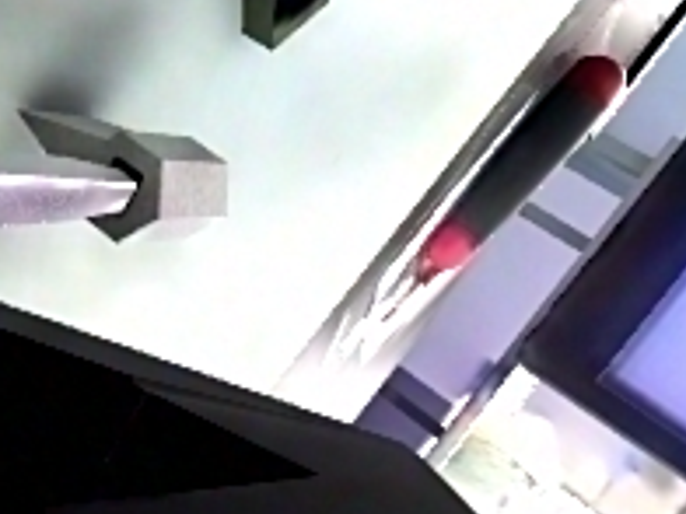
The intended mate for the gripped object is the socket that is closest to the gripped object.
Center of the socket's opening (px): x=118, y=187
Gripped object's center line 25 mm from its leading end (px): x=27, y=189
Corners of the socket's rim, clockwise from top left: x=115, y=153, x=145, y=176, x=121, y=221, x=91, y=197
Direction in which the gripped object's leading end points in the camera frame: [0.56, -0.04, 0.83]
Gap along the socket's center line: 5 mm
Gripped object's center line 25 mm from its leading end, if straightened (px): x=27, y=189
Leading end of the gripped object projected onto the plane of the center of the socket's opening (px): x=135, y=190
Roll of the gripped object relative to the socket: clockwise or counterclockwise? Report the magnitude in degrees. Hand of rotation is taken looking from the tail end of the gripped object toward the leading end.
Clockwise, 7°
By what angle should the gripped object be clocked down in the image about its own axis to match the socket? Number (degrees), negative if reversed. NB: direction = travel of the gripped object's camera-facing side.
-7
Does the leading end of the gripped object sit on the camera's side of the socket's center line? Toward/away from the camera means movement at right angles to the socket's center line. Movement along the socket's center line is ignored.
Yes
